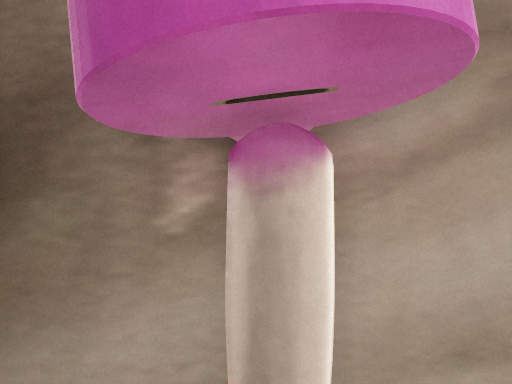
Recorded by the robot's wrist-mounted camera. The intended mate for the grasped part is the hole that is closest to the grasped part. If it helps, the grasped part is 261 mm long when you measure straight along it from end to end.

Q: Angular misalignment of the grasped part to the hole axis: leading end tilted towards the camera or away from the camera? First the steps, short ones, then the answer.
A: If it were straight, the grasped part would be seen about 78° from end-on
It's seen about 66° from end-on
Its rear end leans 78 - 66 = 12° towards the camera, so its leading end points away from the camera
Answer: away
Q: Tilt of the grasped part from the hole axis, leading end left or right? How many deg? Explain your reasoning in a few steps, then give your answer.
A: Leading end at [279, 123]
30 mm back along its center line: [282, 312]
If it were straight, that would be at [303, 309]
The difference has a component of 20.4 px left
At about 6.57 px/mm, that's 20.4 / 6.57 = 3.1 mm
Its rear end leans asin(3.1 / 30) = 6° that way, so its leading end points right
Answer: 6° right
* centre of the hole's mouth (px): [275, 95]
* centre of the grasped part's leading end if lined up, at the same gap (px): [279, 124]
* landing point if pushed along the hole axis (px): [276, 95]
